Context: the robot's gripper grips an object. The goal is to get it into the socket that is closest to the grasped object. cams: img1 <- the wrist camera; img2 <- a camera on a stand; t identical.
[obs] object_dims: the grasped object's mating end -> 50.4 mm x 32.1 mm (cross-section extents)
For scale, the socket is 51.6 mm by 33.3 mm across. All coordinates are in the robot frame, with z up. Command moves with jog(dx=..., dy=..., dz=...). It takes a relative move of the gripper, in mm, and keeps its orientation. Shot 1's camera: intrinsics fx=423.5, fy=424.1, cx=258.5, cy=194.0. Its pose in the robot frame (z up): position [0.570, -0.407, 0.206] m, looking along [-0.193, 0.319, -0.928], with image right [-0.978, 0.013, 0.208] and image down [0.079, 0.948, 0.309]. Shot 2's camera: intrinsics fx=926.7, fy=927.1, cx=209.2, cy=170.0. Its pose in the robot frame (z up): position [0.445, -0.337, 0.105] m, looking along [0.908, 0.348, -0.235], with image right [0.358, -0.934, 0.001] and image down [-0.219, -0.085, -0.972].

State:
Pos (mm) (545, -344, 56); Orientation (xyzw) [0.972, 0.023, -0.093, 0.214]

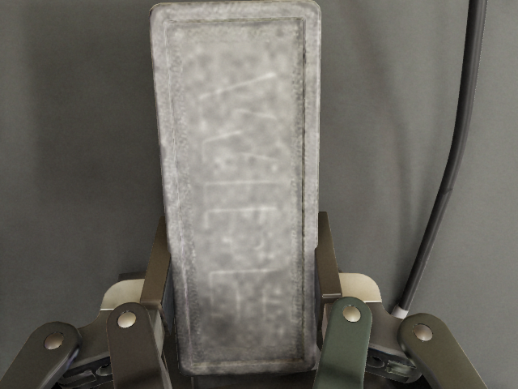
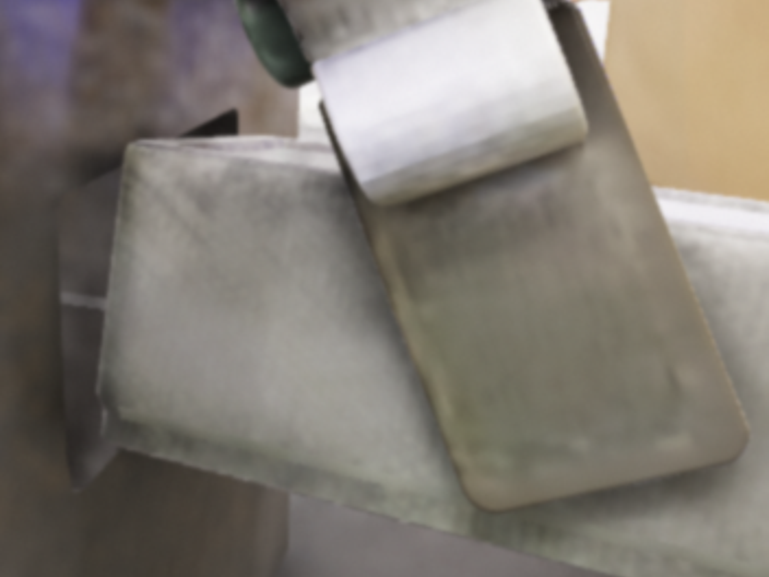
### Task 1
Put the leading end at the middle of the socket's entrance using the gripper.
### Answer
jog(dx=-3, dy=1, dz=-1)
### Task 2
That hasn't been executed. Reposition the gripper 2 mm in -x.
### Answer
jog(dx=-2, dy=0, dz=0)
